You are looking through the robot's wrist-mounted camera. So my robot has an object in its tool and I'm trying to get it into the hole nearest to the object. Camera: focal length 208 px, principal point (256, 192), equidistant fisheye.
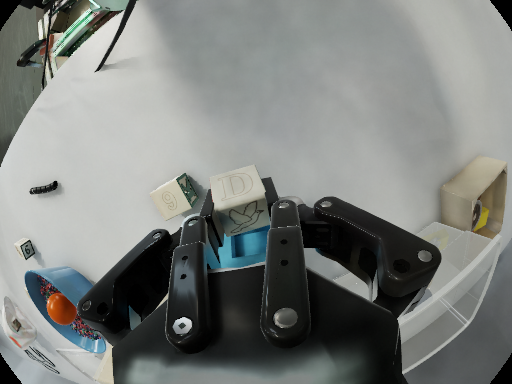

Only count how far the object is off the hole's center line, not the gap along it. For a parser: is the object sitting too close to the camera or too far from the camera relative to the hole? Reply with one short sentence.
It is too far from the camera.
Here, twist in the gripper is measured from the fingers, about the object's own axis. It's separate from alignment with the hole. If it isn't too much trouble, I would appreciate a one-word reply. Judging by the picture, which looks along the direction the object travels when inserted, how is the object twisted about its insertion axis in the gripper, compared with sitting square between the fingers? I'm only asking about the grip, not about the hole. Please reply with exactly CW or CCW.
CCW
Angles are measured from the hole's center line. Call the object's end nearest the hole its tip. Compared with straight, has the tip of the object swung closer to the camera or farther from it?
farther
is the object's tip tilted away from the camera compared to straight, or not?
yes
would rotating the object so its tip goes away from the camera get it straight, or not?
no
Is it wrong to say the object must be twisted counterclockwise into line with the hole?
Yes
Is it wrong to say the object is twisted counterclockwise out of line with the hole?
No
